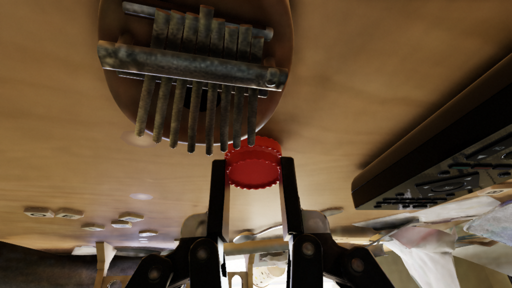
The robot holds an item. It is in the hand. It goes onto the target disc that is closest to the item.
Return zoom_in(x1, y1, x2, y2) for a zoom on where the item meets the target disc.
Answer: zoom_in(200, 100, 320, 220)
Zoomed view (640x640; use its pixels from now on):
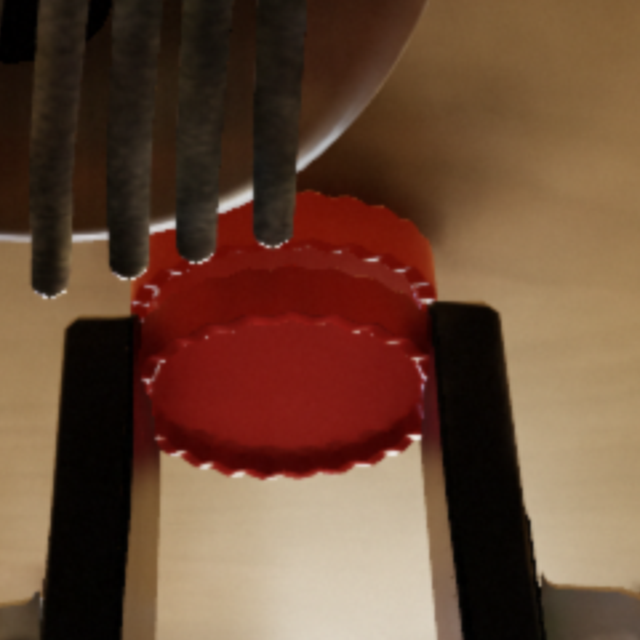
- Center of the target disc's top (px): (284, 316)
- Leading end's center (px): (286, 355)
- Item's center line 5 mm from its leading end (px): (287, 397)
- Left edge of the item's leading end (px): (131, 359)
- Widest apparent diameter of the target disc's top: 308 px
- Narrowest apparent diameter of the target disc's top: 134 px
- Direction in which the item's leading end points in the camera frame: [-0.02, -0.79, 0.62]
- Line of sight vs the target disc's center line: 64°
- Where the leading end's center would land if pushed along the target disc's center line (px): (285, 317)
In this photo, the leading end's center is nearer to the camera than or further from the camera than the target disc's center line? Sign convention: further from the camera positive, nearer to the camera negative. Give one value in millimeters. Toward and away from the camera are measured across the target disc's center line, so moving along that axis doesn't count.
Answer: 0.3
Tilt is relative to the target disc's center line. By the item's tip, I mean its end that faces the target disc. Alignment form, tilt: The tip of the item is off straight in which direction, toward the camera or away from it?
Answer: The tip is off straight by 9° away from the camera.
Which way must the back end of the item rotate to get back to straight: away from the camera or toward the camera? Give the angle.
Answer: Away from the camera, 9°
